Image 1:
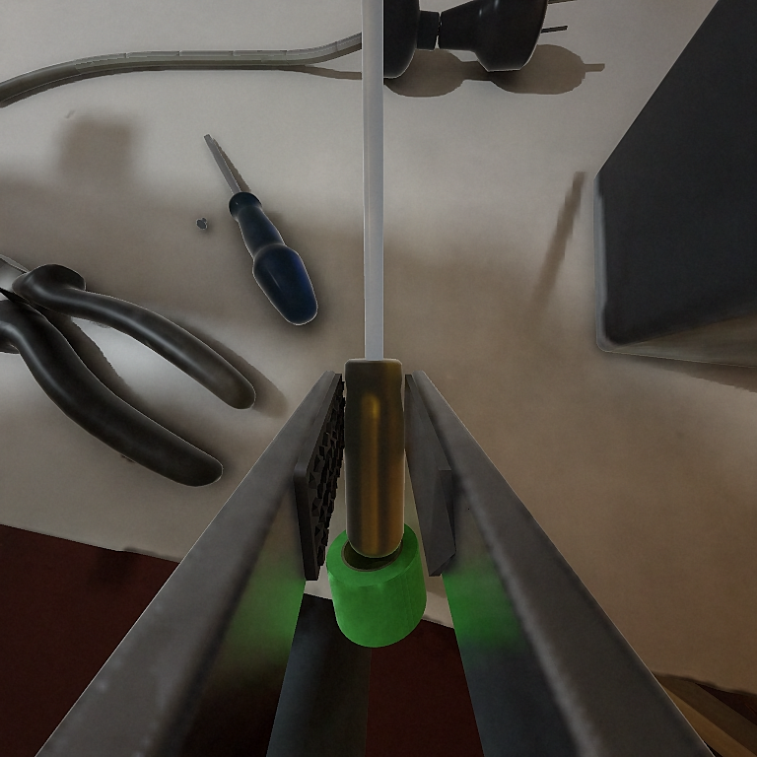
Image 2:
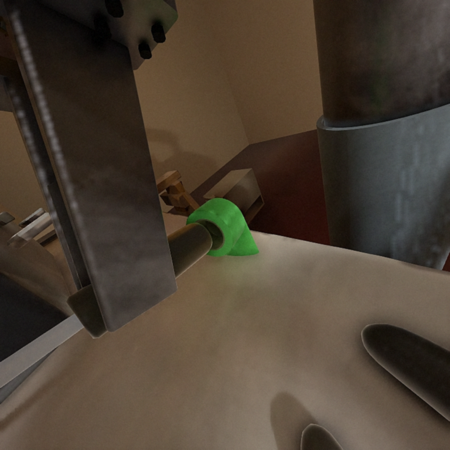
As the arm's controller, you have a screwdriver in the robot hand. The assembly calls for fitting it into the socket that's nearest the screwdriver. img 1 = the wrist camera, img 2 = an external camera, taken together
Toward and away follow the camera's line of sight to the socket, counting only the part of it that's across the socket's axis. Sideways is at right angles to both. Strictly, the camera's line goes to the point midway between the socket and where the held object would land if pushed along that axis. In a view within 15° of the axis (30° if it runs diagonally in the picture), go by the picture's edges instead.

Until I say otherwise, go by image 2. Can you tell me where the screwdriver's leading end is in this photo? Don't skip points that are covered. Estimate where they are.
[202, 235]

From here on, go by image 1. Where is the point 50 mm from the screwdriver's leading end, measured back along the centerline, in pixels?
[373, 405]

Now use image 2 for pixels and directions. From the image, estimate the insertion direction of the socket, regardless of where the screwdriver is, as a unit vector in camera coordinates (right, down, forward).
[0.42, -0.47, 0.78]

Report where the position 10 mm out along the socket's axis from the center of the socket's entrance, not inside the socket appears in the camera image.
[199, 243]

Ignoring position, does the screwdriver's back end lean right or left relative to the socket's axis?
left

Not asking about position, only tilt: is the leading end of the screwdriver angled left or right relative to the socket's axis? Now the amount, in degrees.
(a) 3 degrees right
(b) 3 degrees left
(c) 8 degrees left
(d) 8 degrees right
d

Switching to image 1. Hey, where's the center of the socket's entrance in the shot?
[372, 546]

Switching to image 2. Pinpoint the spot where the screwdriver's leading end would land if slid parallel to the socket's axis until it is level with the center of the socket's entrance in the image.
[204, 232]

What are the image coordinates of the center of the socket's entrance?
[208, 235]

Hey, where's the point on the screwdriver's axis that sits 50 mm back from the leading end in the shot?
[121, 290]

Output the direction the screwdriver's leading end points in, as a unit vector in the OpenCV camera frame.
[0.57, -0.42, 0.71]

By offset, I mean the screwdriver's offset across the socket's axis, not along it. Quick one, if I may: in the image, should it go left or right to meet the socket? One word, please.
right

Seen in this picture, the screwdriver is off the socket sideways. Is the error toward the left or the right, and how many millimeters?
Toward the left, 3 mm

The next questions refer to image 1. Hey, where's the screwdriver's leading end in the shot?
[375, 541]

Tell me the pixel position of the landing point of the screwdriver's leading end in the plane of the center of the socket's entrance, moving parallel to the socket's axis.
[376, 549]

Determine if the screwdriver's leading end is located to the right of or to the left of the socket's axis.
right

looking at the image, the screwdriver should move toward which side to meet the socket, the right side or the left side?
the left side
